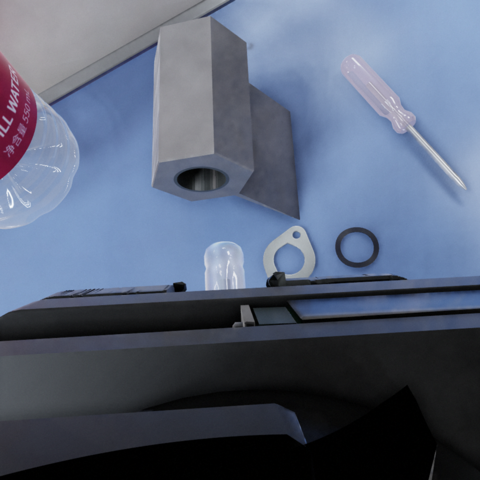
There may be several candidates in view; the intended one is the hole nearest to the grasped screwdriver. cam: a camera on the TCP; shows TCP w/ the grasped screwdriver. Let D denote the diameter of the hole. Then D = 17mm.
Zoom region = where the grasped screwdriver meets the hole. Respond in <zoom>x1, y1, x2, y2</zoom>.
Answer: <zoom>140, 90, 360, 310</zoom>
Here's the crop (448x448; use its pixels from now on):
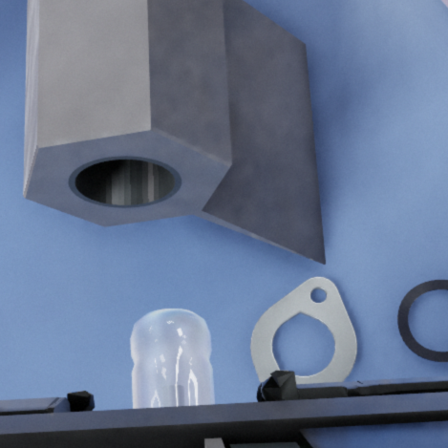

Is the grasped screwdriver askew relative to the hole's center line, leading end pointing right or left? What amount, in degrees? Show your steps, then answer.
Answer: Leading end at (169, 312)
10 mm back along its center line: (172, 374)
If it were straight, that would be at (171, 375)
The difference has a component of 1.1 px right
At about 6.6 px/mm, that's 1.1 / 6.6 = 0.2 mm
Its tail end leans asin(0.2 / 10) = 1° that way, so its leading end points left
Answer: 1 deg left

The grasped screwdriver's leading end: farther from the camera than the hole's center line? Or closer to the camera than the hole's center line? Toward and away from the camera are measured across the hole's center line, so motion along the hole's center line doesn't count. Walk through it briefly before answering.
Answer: Leading end at (169, 312), hole at (125, 183)
Gap along the axis ≈ 26.2 mm
Pushed straight in, it lands at (164, 162)
Its miss has a component of 20.4 px closer to the camera
Scale that way ≈ 2.79 px/mm
Offset = 20.4 / 2.79 = 7.3 mm
Answer: closer

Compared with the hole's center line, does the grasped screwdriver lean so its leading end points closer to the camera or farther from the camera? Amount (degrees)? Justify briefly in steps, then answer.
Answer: Leading end at (169, 312)
10 mm back along its center line: (172, 374)
If it were straight, that would be at (171, 375)
The difference has a component of 0.1 px closer to the camera
At about 1.8 px/mm, that's 0.1 / 1.8 = 0.1 mm
Its tail end leans asin(0.1 / 10) = 1° that way, so its leading end points farther from the camera
Answer: 1 deg farther
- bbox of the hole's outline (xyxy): [75, 159, 175, 205]
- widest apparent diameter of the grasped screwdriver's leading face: 64 px
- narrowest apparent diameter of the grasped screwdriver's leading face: 22 px
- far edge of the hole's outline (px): (126, 205)
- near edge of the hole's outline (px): (123, 159)
